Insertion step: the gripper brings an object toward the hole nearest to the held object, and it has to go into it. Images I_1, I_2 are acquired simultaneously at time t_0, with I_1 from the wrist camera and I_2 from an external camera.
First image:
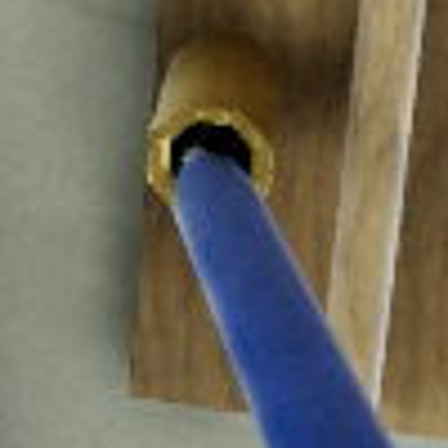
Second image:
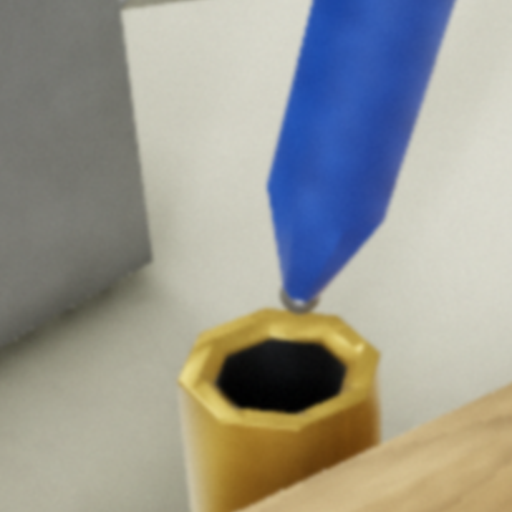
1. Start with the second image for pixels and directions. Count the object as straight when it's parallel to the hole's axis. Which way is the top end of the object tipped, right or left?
It's tipped right.
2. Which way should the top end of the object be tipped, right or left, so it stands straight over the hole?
It should be tipped left.
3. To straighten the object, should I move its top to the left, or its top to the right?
Top to the left
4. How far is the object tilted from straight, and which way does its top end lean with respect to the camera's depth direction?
10 degrees, top end toward the camera
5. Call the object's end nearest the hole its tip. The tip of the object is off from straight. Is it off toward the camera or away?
away
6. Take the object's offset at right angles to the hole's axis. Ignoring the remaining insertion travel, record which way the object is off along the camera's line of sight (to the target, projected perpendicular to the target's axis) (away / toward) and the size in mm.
Away, 3 mm
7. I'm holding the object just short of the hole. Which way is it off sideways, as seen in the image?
Right.
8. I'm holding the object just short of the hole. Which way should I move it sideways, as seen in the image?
Left.
